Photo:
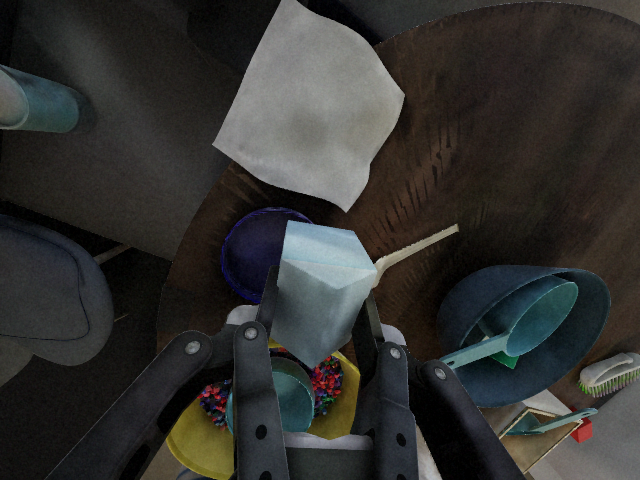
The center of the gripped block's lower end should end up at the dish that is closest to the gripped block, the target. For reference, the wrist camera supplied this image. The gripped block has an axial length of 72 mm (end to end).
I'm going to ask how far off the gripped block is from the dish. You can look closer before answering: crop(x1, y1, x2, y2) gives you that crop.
crop(140, 130, 470, 460)
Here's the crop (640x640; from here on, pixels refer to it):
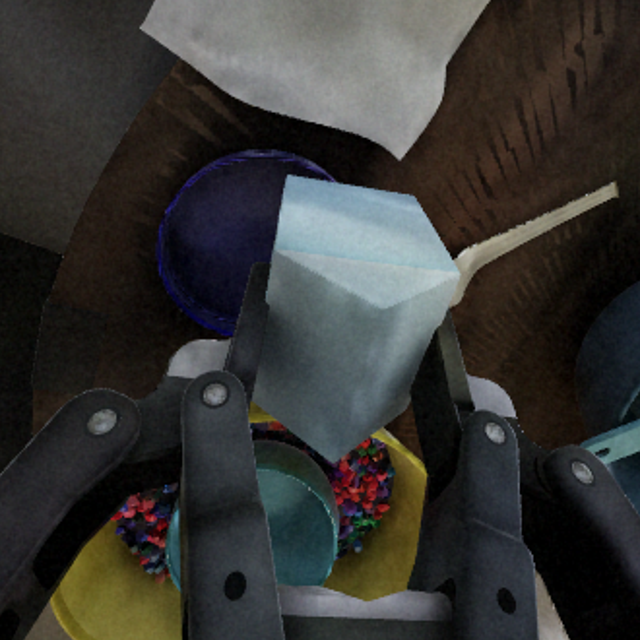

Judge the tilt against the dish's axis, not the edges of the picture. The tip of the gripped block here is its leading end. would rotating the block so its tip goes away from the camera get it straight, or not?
yes

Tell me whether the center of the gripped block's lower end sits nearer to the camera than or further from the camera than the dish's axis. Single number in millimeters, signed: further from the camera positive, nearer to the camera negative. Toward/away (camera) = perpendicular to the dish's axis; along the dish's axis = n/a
-14.4

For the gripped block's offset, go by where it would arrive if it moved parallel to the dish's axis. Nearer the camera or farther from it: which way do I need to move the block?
Farther from it.

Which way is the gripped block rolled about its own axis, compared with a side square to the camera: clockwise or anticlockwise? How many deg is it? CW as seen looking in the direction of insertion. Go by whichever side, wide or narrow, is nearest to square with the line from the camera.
Clockwise, 20°

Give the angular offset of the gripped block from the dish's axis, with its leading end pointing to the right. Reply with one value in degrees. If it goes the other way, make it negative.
4

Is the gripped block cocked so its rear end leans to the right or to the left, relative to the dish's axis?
Left

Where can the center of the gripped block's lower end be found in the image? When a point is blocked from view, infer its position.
(337, 244)

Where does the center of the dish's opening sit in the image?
(263, 255)

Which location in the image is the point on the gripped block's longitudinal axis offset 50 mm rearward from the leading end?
(351, 332)

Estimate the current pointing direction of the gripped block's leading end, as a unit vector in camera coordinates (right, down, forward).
[-0.10, -0.43, 0.90]

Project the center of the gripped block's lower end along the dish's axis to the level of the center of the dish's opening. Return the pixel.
(328, 216)

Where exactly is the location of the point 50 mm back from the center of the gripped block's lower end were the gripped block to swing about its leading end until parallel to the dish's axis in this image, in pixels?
(363, 319)
